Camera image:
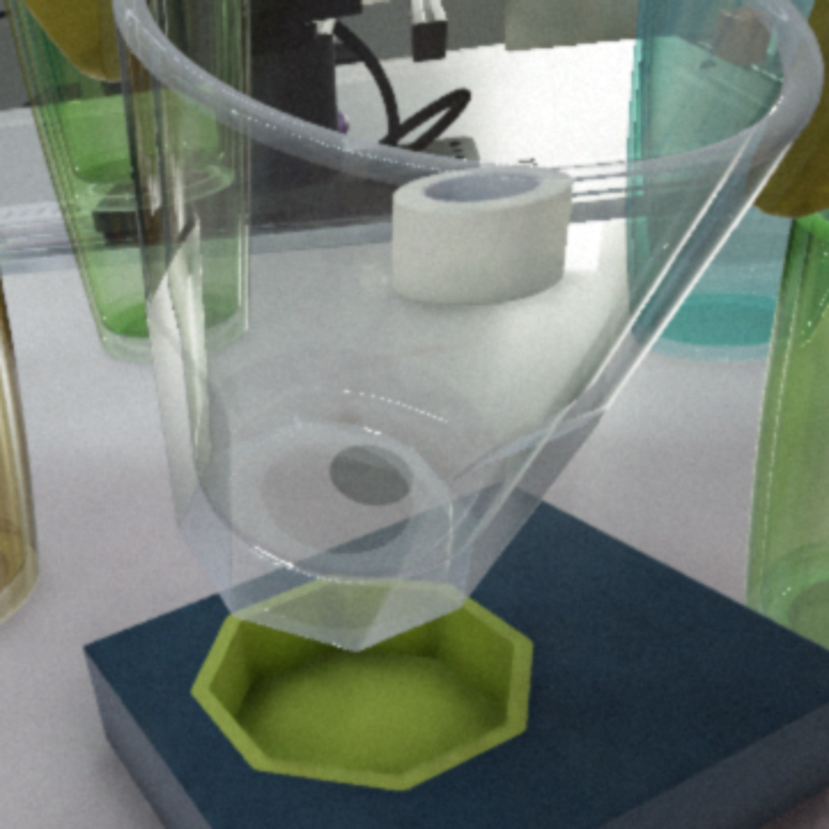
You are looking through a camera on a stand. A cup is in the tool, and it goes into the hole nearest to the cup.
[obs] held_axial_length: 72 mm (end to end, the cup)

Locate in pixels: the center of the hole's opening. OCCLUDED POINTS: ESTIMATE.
[360, 666]
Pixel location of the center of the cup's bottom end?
[329, 527]
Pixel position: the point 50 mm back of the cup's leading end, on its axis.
[405, 223]
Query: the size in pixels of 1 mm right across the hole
6.0
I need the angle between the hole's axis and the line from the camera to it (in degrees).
51°
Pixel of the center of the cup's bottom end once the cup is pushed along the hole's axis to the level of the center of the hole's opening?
[335, 658]
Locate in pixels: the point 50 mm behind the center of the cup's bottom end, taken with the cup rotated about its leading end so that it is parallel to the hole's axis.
[312, 173]
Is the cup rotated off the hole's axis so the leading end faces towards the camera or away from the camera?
Away
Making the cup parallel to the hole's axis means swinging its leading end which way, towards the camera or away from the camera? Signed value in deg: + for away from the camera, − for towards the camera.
-17
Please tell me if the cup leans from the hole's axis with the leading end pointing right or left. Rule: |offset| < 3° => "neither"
Left
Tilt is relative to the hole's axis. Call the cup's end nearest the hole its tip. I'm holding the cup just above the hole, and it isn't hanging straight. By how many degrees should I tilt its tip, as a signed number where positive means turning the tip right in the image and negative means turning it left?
12°
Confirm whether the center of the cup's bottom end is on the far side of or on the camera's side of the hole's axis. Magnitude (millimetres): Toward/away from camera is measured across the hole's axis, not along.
Far side, 3 mm
